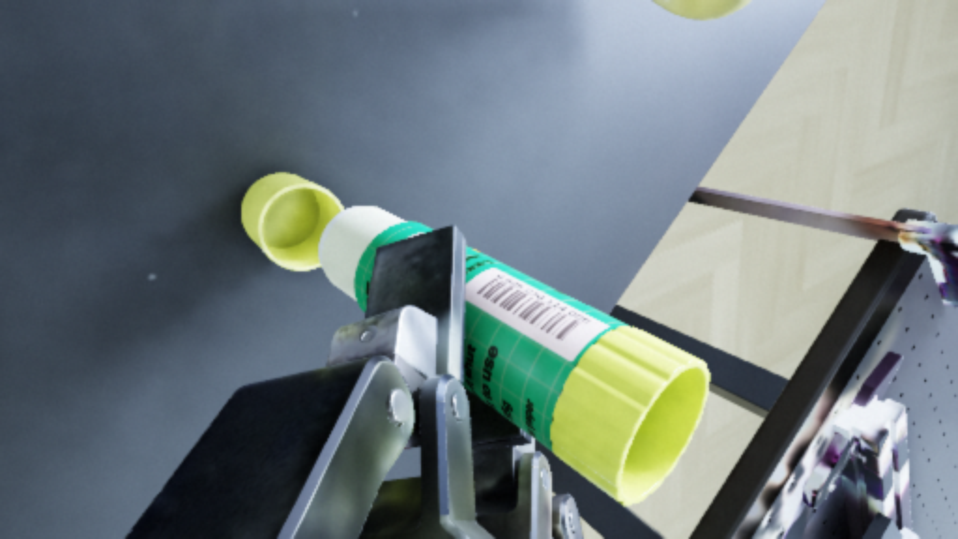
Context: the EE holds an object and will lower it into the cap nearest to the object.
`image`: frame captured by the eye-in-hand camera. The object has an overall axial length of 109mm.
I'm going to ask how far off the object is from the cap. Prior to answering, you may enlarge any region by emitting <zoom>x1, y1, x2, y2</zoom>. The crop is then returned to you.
<zoom>200, 20, 600, 420</zoom>
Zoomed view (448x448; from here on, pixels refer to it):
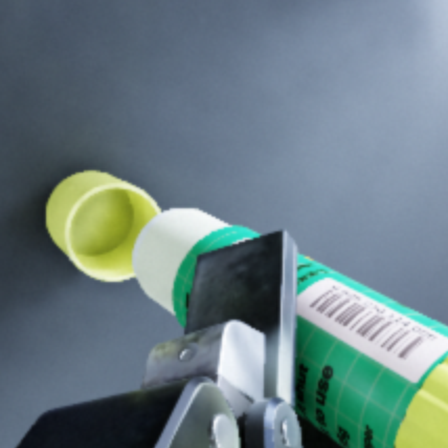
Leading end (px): (172, 251)
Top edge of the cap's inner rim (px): (112, 187)
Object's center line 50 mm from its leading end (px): (289, 323)
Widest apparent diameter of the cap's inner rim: 92 px
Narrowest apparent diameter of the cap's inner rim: 86 px
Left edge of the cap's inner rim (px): (69, 239)
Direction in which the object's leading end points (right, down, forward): [-0.67, -0.35, 0.65]
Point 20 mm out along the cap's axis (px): (137, 248)
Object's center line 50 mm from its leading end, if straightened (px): (256, 306)
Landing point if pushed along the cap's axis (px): (139, 230)
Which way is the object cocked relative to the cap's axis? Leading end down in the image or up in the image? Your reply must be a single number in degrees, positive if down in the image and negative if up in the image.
-7
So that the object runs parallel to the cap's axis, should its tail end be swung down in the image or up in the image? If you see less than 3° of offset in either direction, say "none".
Up
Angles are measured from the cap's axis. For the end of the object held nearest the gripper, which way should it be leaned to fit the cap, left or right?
left
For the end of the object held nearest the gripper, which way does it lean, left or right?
right
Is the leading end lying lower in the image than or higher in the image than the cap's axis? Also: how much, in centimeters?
0.0 cm
